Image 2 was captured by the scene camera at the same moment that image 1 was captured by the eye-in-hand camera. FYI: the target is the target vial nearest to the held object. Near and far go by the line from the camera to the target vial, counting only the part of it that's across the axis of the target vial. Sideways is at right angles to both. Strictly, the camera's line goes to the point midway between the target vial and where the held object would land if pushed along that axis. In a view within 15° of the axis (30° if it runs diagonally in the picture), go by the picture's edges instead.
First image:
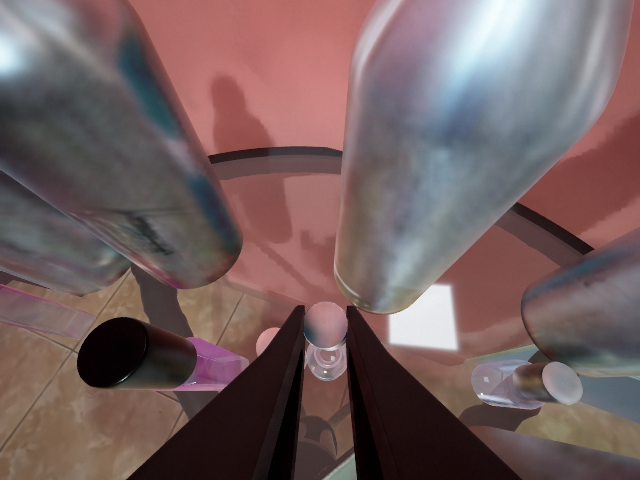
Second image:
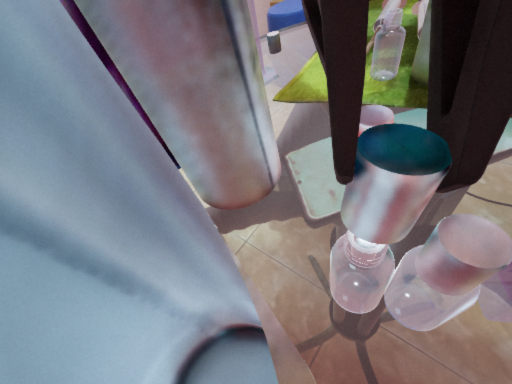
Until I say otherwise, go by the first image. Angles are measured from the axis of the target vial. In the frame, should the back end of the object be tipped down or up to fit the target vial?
up
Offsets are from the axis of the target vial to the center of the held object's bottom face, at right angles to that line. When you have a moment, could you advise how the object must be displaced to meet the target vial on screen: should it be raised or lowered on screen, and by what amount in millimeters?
Lowered, 6 mm
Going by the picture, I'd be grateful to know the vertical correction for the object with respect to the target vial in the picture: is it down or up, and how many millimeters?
Down, 6 mm
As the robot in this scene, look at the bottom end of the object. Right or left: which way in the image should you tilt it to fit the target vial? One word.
left
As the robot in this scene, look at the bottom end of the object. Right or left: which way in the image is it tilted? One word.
right
